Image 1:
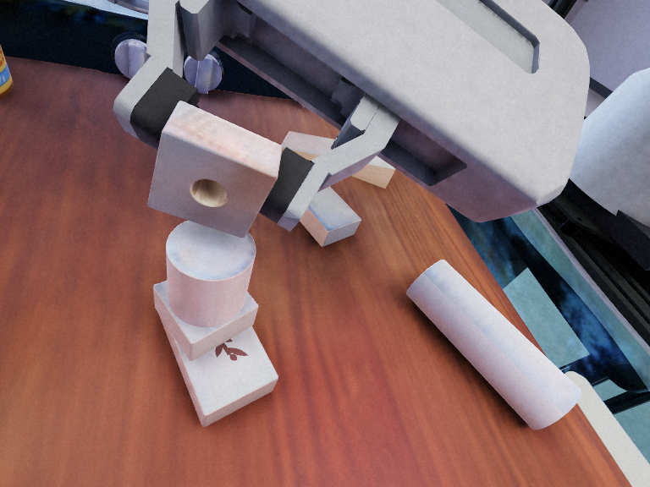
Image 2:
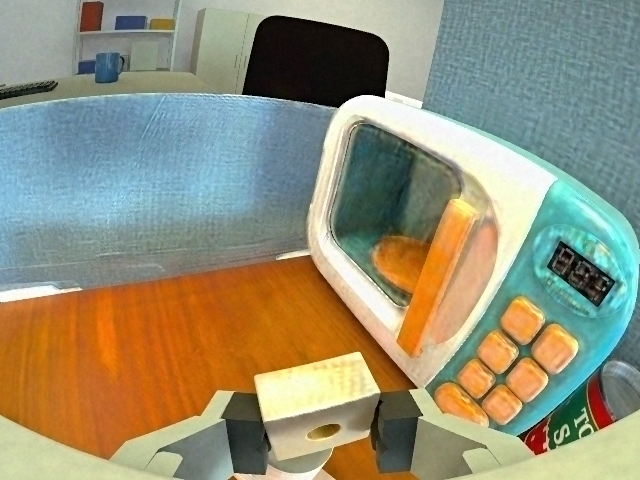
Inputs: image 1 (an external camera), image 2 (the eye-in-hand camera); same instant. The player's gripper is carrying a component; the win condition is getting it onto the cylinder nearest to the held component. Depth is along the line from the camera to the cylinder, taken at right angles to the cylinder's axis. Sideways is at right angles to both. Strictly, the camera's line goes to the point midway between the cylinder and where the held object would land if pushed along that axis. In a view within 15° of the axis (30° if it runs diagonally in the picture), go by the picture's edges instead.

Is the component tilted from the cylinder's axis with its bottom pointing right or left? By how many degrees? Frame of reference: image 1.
Left, 10.8 degrees
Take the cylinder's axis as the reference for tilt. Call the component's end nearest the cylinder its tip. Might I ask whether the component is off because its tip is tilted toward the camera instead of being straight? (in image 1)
No
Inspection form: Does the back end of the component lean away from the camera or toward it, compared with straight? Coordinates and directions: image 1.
The back end leans 5.9° toward the camera.
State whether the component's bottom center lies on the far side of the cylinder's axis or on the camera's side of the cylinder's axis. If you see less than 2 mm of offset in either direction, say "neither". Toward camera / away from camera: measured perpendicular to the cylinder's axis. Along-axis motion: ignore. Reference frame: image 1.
Far side
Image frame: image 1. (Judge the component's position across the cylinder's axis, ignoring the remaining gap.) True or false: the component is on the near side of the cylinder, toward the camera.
False
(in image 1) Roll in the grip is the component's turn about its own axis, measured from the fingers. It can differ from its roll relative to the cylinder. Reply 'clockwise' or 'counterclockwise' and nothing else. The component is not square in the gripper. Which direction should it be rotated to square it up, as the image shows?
clockwise
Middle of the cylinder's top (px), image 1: [212, 245]
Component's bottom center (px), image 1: [203, 207]
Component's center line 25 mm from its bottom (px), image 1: [225, 149]
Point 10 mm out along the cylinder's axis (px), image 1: [214, 224]
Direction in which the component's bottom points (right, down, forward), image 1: [-0.47, 0.56, 0.68]
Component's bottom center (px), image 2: [317, 431]
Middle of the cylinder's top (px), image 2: [294, 436]
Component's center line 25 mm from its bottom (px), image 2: [316, 392]
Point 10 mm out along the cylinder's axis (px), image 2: [298, 425]
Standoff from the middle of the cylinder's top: 12 mm
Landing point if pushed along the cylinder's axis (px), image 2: [309, 444]
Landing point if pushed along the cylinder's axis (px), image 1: [201, 234]
